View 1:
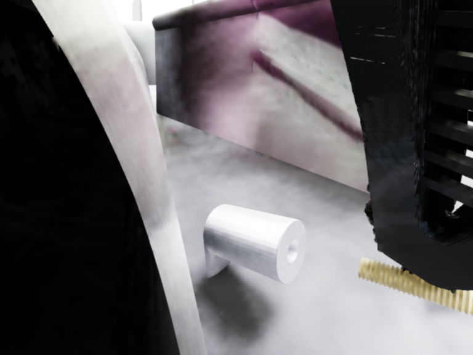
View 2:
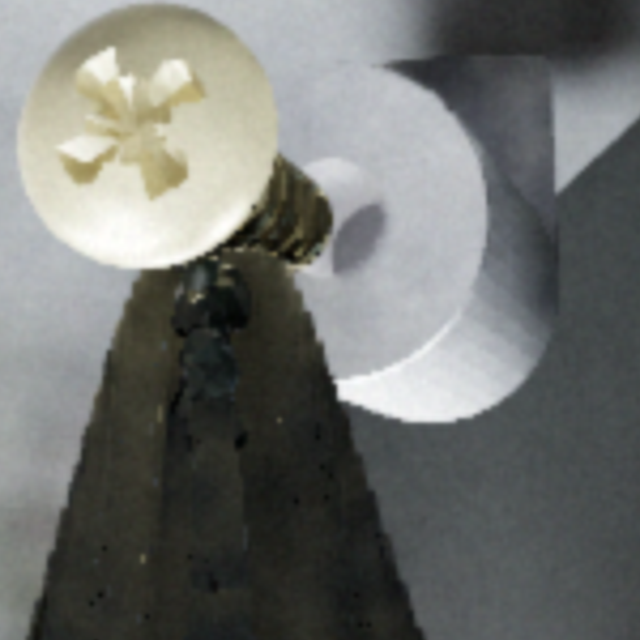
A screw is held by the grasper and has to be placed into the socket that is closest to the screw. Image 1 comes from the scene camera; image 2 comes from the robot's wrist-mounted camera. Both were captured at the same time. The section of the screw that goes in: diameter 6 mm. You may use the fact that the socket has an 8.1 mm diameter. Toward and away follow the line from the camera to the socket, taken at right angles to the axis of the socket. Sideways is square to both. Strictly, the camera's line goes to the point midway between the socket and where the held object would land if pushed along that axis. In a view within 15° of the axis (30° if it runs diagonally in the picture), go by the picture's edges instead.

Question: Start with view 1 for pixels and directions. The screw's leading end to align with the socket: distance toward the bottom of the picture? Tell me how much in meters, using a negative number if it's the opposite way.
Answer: 0.001
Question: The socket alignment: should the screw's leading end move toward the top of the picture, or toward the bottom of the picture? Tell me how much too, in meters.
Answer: 0.001 m down
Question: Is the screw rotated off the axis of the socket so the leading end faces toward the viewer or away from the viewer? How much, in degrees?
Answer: 1° away
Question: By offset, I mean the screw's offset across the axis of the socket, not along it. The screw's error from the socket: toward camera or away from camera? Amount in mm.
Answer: Toward camera, 5 mm.
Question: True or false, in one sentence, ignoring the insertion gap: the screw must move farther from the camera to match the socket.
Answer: True, it must move farther from the camera.
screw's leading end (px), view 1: (361, 267)
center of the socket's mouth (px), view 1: (293, 251)
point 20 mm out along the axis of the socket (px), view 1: (354, 270)
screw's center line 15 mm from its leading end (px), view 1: (431, 289)
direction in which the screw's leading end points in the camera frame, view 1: [-0.74, -0.08, 0.67]
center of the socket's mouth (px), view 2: (329, 217)
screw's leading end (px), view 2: (281, 222)
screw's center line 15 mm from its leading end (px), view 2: (208, 174)
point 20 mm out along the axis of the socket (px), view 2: (247, 160)
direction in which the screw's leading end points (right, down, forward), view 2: [0.25, 0.32, 0.91]
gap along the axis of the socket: 0.022 m
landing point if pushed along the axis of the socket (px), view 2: (369, 277)
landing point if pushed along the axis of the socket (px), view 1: (288, 245)
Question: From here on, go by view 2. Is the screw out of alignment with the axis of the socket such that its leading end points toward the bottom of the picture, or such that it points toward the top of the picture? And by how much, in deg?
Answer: 1° up
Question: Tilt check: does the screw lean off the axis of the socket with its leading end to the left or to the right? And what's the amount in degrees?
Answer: 1° left
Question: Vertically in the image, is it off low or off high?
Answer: Low
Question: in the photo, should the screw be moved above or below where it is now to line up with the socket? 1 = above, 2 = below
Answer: 1
